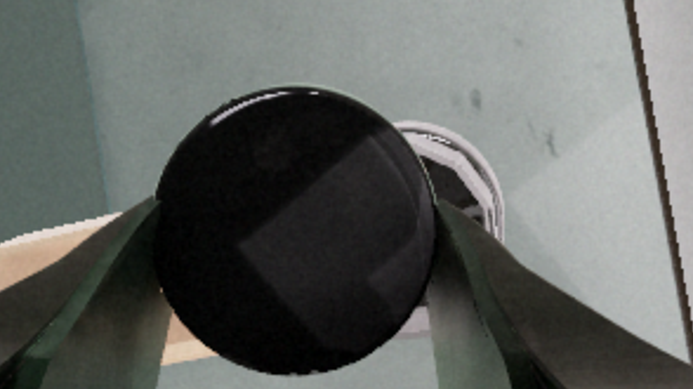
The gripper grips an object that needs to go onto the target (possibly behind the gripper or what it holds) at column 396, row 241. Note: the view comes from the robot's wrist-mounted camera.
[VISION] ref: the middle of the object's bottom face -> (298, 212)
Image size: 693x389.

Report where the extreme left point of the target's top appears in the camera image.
(298, 237)

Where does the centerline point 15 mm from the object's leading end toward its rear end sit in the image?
(294, 227)

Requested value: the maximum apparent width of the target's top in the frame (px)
204 px

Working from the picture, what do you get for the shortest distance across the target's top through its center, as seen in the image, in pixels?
192 px

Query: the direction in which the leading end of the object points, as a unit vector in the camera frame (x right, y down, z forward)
[-0.01, 0.03, 1.00]

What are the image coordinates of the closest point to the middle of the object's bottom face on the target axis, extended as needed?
(382, 268)

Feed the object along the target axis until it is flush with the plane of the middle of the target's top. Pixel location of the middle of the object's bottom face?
(322, 192)

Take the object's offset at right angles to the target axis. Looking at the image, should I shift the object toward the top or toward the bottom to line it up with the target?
Shift it toward the bottom of the image.

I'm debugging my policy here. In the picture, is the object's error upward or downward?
Upward

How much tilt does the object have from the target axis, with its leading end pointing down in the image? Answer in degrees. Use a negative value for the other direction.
2

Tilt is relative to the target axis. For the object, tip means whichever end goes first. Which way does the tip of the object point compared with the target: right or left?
Left

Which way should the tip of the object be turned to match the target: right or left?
Right
